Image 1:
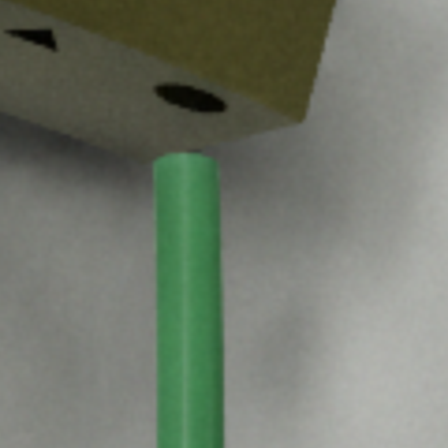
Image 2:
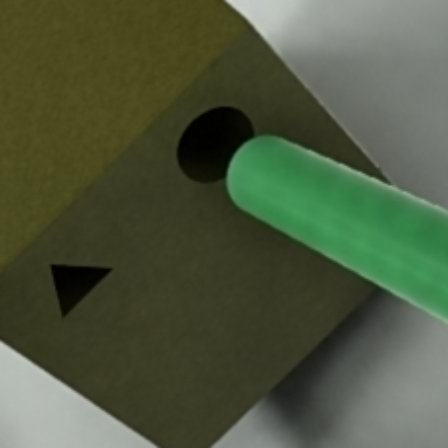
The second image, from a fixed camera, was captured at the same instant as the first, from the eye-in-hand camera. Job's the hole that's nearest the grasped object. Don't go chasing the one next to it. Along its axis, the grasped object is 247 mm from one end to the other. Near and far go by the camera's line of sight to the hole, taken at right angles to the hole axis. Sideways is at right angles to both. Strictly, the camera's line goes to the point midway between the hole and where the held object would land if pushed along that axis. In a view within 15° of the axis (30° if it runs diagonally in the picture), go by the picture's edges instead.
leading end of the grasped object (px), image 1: (186, 165)
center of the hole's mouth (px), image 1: (190, 98)
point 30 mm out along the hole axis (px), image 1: (130, 315)
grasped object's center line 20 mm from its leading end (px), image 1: (188, 314)
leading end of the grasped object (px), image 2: (263, 174)
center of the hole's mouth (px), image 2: (215, 145)
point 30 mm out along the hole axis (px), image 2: (375, 308)
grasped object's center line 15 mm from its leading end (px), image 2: (345, 215)
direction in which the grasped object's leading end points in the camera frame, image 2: [-0.41, -0.25, 0.87]
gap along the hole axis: 9.2 mm
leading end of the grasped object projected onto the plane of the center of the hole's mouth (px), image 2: (219, 130)
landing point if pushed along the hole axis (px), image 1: (204, 101)
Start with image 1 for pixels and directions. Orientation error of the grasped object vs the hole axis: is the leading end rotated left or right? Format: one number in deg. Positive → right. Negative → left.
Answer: -14
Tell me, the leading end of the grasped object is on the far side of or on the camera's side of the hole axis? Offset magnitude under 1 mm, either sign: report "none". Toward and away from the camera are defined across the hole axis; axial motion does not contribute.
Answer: none
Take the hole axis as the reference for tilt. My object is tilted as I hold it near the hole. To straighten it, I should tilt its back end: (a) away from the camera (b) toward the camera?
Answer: a
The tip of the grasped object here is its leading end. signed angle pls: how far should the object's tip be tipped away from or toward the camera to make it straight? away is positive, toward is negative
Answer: -8°
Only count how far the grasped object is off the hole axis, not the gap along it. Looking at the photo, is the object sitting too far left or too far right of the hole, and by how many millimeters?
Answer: Too far right, 1.7 mm
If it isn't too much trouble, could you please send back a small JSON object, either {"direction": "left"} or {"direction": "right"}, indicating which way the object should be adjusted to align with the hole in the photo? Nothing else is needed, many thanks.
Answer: {"direction": "left"}
